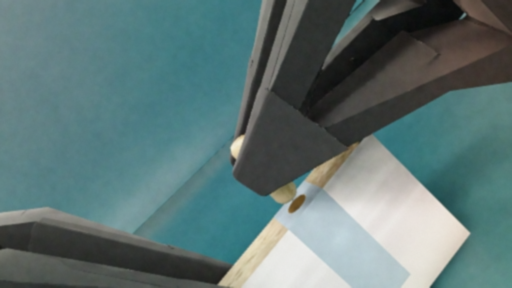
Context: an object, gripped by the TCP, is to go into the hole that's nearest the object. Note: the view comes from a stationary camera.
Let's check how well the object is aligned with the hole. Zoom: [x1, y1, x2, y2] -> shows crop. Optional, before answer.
[210, 128, 370, 288]
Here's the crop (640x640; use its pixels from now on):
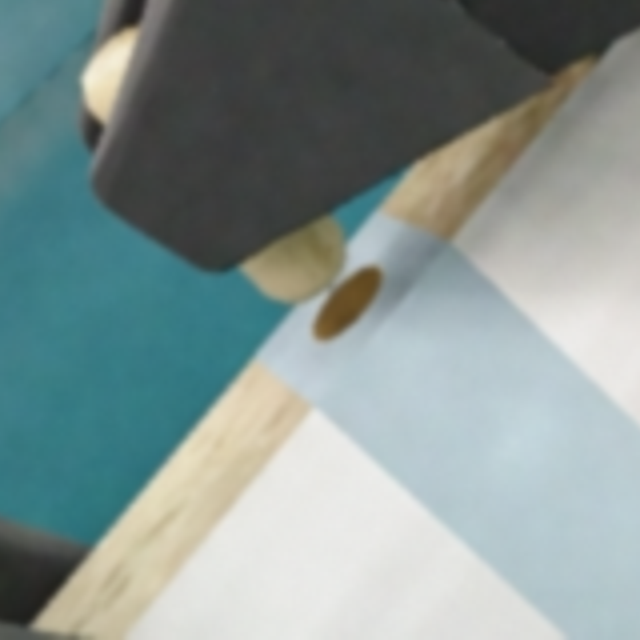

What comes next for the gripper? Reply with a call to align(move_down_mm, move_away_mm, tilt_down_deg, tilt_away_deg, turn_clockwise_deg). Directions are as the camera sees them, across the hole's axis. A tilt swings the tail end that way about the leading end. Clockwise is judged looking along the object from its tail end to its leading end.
align(0.1, 6.7, 5, 11, 0)

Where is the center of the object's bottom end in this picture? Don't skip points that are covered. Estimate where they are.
(313, 271)

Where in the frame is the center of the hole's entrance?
(347, 303)

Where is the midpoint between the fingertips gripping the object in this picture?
(117, 94)

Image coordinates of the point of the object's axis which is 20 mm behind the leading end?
(157, 101)

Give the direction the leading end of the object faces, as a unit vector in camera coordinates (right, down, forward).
[0.61, 0.67, 0.42]

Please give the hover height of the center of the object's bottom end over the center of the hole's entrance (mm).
6.8 mm

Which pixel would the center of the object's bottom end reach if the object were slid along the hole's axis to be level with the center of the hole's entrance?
(373, 324)
